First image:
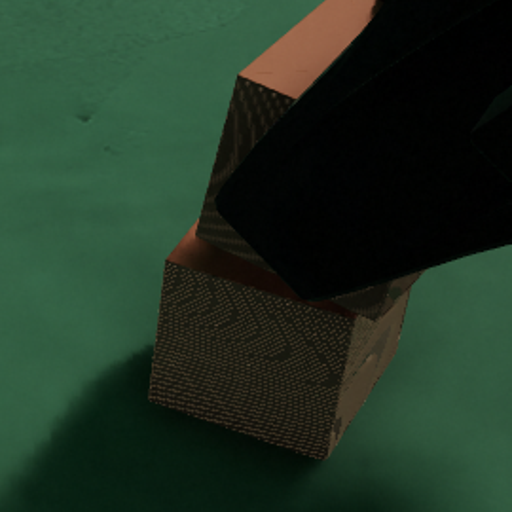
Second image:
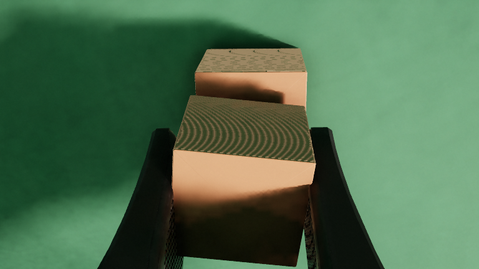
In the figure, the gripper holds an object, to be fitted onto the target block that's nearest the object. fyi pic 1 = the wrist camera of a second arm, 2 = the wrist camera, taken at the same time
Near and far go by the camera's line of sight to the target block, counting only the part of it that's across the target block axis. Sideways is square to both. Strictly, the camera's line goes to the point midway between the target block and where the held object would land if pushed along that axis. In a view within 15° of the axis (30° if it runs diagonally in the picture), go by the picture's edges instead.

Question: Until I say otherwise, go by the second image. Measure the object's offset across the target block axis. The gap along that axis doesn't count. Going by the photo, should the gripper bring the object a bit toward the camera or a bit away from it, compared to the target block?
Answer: A bit toward the camera, 6.0 mm.
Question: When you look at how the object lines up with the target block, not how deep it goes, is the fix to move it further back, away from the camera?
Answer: No
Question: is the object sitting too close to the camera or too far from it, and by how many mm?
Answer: too far from the camera, 6.0 mm
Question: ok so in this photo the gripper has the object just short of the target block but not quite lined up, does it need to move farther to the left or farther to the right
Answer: farther to the right
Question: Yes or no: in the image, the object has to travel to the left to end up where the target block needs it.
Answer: No
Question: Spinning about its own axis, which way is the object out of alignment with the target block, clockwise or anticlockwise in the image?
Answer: It's out clockwise.
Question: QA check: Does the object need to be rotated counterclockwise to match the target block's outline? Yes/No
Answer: Yes
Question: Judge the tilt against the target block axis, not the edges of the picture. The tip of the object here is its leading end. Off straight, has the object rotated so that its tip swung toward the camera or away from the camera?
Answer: Toward the camera
